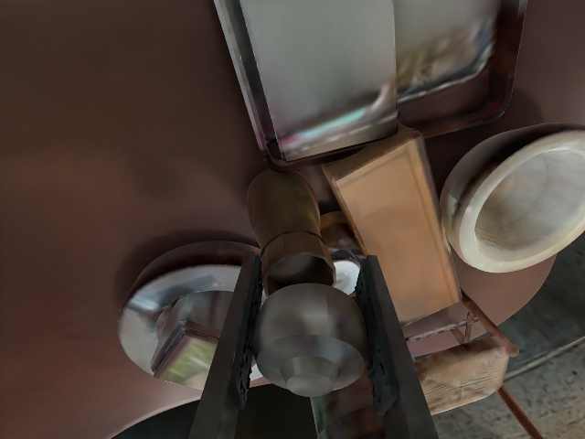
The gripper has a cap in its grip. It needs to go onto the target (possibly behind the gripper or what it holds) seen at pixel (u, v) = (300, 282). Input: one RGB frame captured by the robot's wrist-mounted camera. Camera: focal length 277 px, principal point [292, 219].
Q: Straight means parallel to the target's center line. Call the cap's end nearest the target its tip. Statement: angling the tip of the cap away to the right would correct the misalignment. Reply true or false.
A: false
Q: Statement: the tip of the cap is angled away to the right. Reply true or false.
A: true
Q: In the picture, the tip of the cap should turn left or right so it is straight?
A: left
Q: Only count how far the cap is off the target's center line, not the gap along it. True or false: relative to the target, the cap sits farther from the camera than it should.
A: False
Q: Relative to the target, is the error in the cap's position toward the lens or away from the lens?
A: Toward the lens
